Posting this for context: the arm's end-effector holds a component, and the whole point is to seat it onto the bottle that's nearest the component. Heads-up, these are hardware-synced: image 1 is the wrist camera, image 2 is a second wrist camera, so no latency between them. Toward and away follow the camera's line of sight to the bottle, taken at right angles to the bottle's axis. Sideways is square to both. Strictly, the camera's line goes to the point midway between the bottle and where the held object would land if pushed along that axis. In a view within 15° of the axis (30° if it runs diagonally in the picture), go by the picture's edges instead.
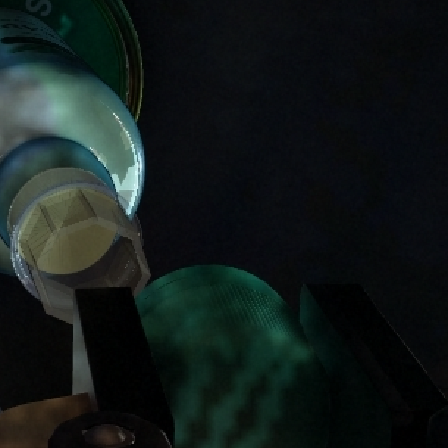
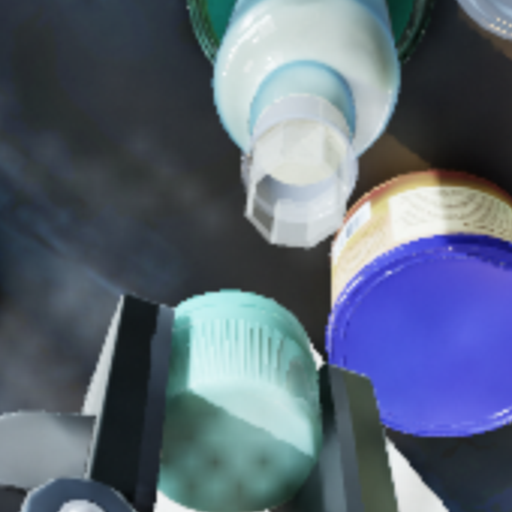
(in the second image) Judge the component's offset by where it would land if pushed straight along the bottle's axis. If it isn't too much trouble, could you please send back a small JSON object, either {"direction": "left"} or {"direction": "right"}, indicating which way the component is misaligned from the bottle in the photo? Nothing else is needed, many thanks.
{"direction": "left"}
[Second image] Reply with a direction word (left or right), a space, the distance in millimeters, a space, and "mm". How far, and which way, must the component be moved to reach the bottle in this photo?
right 8 mm
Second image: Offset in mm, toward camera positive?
-3 mm
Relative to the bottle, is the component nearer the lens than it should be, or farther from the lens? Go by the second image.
Farther
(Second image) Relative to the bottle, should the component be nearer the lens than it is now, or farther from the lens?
Nearer
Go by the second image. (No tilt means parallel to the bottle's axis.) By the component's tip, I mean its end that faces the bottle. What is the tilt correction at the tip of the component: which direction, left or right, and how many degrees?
Right, 5°
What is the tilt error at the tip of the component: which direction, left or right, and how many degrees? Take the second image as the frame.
Left, 5°
